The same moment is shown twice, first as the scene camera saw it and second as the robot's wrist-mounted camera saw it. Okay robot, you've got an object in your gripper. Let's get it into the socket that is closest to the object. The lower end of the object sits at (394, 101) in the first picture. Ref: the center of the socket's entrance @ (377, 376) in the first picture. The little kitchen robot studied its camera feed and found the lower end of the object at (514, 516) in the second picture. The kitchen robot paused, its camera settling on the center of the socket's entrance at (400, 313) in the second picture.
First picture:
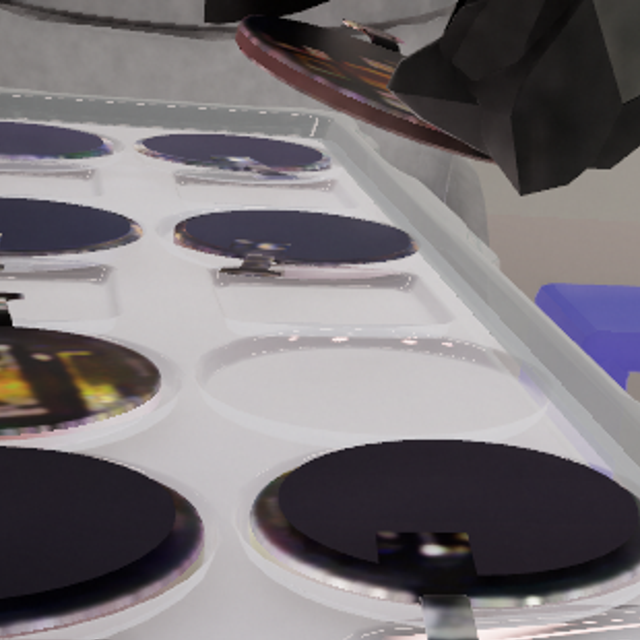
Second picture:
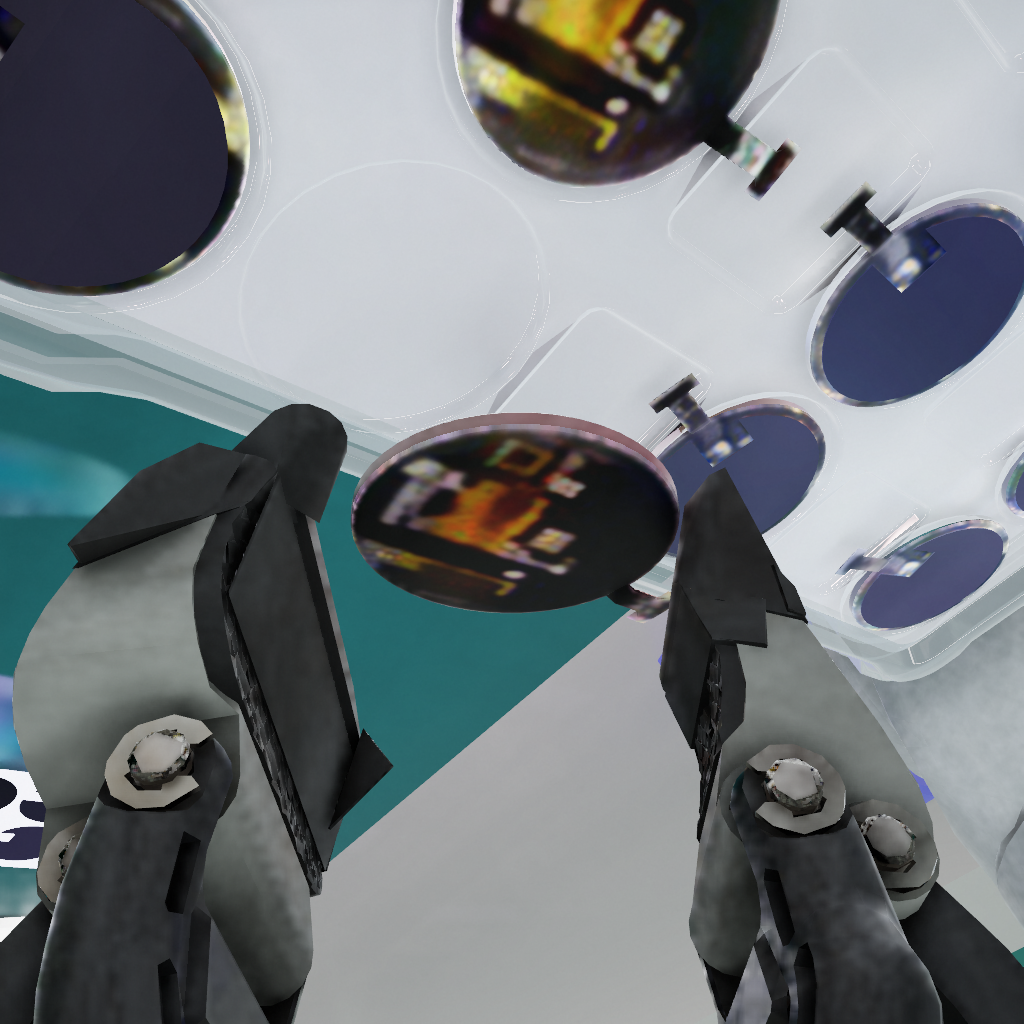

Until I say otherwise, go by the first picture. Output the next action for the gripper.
Tilt the object's tail end 16° left and 3° to the far side, pivoting on its leading end. Shift the object 13.8 mm to the near side. Then guide it straight in.
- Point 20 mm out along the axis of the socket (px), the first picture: (384, 237)
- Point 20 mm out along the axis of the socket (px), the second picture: (427, 392)
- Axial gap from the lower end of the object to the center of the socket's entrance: 36.9 mm
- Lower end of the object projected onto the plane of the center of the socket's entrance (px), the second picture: (454, 360)
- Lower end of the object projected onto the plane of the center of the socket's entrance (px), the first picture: (382, 349)
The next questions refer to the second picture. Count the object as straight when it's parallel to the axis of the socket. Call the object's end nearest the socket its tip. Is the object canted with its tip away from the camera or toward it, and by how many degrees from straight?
Tip toward the camera, 4°
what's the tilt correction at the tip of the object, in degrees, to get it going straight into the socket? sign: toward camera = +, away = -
-4°
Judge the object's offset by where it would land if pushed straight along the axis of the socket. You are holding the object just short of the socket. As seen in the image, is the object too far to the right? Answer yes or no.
Yes
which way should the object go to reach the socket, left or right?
left
